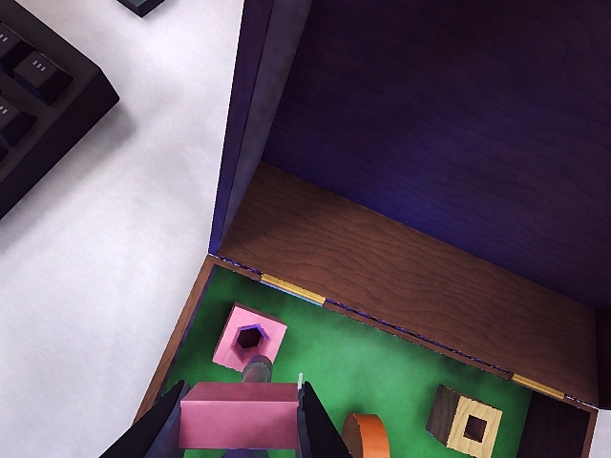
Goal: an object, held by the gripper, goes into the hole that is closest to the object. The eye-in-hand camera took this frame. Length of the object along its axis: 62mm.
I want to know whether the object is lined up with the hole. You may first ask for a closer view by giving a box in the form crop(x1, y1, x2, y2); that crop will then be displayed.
crop(190, 280, 340, 430)
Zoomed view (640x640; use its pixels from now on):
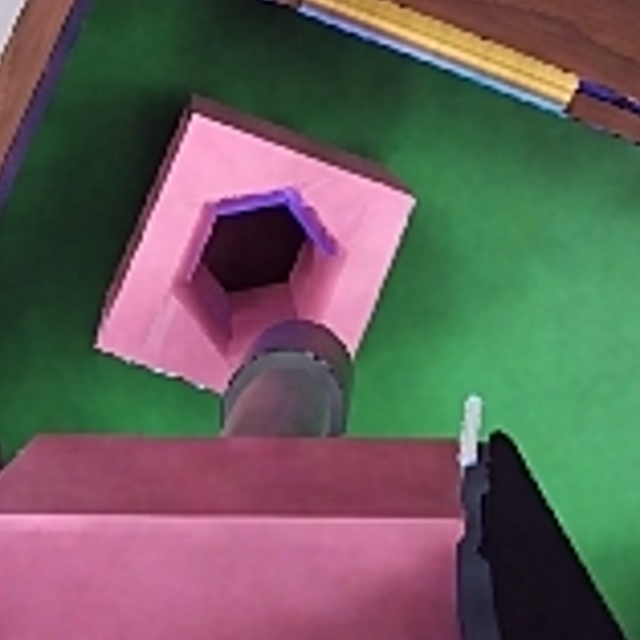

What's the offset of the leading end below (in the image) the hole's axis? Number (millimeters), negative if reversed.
8.1

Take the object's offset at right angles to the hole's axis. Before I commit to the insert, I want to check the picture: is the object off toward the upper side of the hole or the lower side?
It's off toward the lower side in the picture.

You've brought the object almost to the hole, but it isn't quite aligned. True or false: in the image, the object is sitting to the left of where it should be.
False

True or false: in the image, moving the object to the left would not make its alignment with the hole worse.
True

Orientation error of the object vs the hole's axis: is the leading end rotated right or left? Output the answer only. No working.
right

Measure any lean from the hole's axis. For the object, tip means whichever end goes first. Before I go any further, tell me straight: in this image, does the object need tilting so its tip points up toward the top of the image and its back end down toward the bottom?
Yes

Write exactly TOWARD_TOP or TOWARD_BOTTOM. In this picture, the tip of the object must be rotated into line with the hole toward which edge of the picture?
TOWARD_TOP

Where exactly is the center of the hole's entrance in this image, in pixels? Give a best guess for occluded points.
(259, 271)

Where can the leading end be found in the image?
(296, 378)

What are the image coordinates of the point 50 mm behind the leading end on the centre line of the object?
(233, 549)

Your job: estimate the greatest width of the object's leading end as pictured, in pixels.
121 px

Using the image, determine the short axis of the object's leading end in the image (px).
115 px

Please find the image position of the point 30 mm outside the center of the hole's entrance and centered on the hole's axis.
(276, 338)

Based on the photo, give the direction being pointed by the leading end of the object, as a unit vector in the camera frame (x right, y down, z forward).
[-0.04, 0.16, 0.99]

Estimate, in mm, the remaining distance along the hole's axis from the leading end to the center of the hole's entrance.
Can't tell exactly when looking along the axis: roughly 0 to 16 mm. A look from the side would settle it.

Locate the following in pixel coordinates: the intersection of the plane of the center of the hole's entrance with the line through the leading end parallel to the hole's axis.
(288, 348)

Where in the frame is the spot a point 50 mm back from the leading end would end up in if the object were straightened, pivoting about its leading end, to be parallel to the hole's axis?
(350, 575)
